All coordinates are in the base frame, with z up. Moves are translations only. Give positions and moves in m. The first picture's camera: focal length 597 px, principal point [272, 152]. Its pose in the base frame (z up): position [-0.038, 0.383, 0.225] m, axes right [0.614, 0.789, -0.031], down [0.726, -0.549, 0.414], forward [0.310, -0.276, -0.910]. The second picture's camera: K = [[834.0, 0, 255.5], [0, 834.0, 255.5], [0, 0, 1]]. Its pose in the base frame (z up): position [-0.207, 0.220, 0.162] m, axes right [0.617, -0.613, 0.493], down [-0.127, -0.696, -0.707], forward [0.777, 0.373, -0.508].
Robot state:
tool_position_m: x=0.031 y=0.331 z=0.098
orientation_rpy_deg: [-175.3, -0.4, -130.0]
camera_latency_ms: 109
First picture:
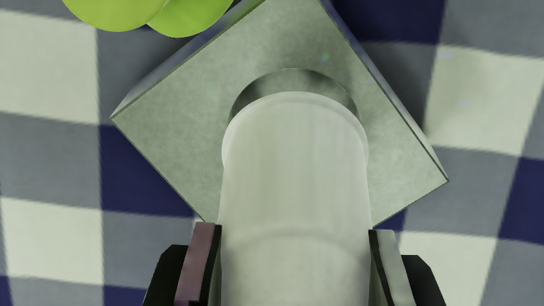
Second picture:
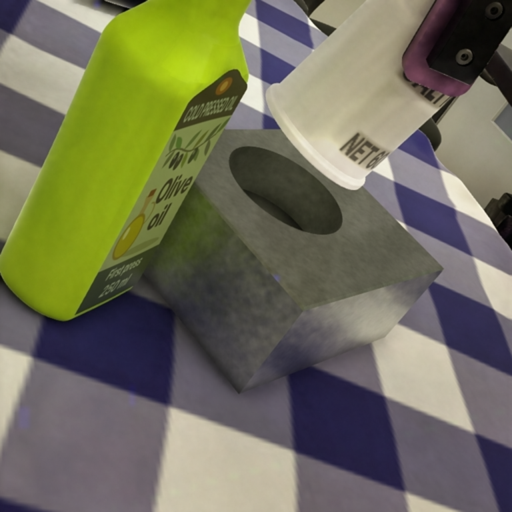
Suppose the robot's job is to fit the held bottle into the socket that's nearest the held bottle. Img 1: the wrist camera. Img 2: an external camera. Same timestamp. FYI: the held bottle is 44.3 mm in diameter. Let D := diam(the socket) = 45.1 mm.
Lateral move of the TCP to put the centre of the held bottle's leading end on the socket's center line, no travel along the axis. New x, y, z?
x=0.033 y=0.330 z=0.098
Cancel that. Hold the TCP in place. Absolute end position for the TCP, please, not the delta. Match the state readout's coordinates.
x=0.031 y=0.331 z=0.098
